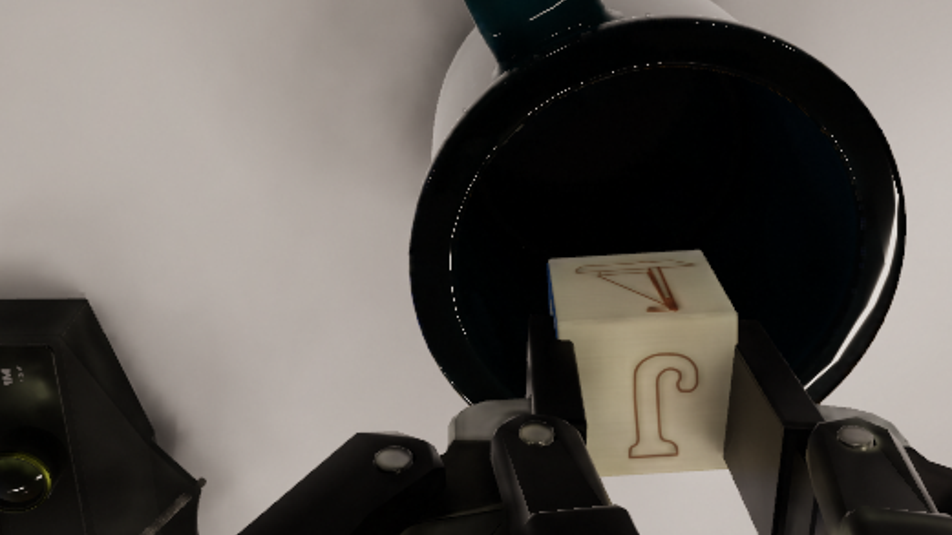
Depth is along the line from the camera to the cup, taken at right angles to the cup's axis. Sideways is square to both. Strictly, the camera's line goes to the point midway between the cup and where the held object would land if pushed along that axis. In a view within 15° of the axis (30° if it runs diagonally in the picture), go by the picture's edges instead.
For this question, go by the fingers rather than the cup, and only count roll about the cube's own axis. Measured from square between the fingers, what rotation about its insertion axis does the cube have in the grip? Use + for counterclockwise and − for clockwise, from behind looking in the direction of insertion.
5°
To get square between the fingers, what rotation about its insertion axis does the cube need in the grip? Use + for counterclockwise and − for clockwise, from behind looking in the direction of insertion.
-5°
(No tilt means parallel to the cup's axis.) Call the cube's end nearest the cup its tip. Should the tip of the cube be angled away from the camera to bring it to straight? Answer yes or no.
no
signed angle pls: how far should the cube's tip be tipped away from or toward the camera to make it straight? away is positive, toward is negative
-5°
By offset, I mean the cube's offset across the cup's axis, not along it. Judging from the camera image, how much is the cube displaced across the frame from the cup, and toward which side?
10.4 mm toward the left
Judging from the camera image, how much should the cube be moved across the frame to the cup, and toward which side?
10.4 mm toward the right
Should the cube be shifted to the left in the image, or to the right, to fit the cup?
It should be shifted to the right.
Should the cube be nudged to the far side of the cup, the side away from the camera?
No
